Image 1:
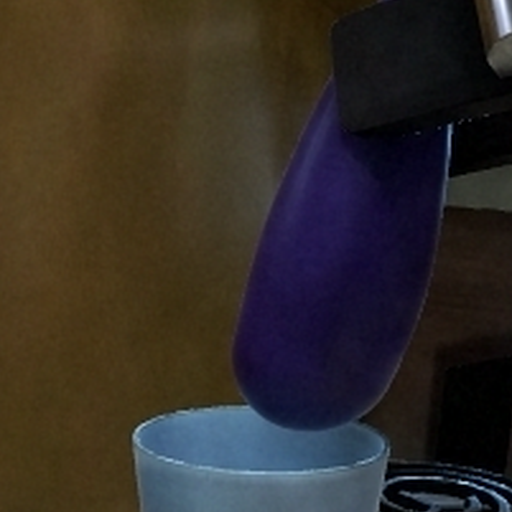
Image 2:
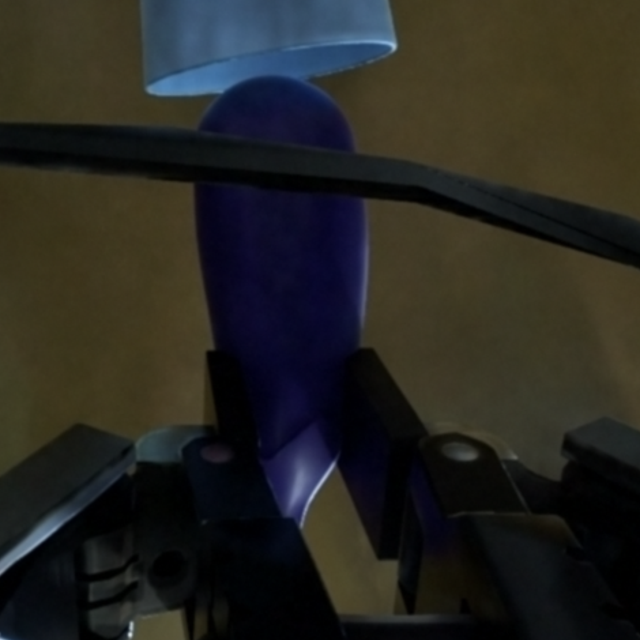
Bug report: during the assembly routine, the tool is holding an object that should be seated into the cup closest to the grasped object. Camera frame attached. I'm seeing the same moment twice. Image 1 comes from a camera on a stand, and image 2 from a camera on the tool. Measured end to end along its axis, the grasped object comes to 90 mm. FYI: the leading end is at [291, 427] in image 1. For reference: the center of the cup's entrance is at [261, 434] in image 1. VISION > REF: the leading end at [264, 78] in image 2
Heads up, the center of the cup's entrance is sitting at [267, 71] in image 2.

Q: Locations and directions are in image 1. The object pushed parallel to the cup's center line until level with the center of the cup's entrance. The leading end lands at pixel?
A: [291, 438]
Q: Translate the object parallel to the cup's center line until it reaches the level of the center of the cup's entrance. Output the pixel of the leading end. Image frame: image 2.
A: [263, 67]
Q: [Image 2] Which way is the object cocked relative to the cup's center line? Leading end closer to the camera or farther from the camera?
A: Farther
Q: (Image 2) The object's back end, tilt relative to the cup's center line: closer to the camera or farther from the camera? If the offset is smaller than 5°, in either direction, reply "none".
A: Closer
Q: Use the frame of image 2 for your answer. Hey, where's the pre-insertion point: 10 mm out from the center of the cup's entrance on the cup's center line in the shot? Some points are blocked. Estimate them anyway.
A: [273, 122]
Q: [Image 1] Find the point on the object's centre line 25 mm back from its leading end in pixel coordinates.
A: [327, 297]
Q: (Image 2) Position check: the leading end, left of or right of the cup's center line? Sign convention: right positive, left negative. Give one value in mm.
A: -0.7
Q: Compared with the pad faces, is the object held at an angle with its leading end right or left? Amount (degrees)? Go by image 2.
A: 4° left
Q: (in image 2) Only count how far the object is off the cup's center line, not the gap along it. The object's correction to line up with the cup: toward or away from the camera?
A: Away
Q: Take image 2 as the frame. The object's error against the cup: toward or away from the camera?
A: Toward
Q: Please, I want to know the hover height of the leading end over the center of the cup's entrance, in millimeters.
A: 2.0
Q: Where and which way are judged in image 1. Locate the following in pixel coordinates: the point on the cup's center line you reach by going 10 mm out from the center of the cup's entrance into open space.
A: [264, 382]
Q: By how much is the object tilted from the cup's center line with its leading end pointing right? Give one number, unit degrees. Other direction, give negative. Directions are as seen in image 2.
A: 2
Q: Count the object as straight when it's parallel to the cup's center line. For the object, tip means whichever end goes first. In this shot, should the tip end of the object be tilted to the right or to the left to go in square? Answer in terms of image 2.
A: It should be tilted to the left.
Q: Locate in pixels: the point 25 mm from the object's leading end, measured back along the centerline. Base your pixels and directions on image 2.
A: [275, 208]
